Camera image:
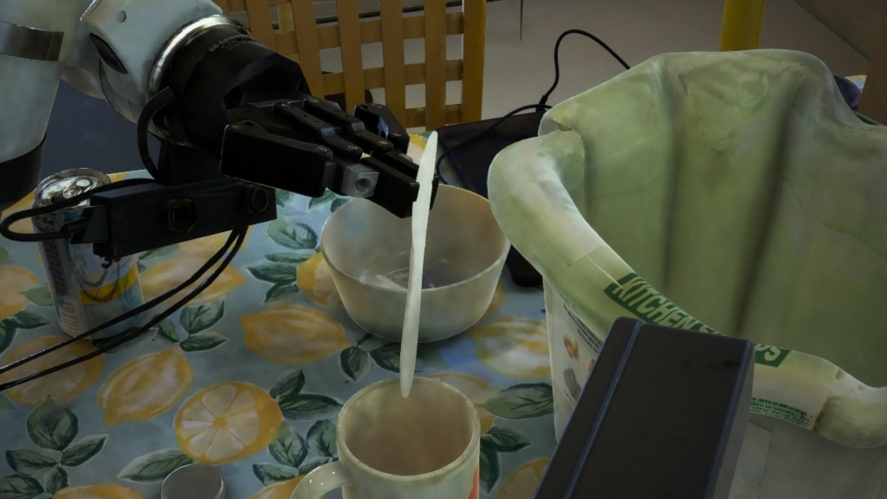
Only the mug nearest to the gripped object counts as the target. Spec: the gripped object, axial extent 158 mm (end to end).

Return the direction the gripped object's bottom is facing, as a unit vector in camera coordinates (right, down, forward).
[-0.09, 0.94, 0.32]
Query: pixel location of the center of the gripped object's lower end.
(405, 397)
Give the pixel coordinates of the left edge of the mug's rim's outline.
(341, 428)
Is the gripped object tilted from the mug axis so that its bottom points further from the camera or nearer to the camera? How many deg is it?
Nearer, 17°
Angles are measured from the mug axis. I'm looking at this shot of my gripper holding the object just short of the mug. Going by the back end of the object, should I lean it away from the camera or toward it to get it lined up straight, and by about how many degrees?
Toward the camera, 17°
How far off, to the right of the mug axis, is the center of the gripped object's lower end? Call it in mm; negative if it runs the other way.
-1.1
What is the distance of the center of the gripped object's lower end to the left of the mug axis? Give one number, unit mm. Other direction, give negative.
1.1
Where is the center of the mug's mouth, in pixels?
(408, 425)
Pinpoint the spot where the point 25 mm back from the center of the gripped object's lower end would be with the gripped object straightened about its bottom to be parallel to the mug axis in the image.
(403, 365)
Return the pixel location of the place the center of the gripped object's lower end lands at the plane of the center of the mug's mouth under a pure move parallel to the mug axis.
(405, 409)
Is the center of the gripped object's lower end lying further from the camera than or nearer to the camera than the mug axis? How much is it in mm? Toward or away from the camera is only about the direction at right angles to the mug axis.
Further, 12.9 mm
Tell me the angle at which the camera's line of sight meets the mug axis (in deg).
45°
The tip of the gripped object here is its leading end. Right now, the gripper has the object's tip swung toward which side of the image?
Left
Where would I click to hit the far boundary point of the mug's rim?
(406, 380)
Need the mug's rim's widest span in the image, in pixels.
131 px
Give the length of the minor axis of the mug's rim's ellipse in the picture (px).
94 px
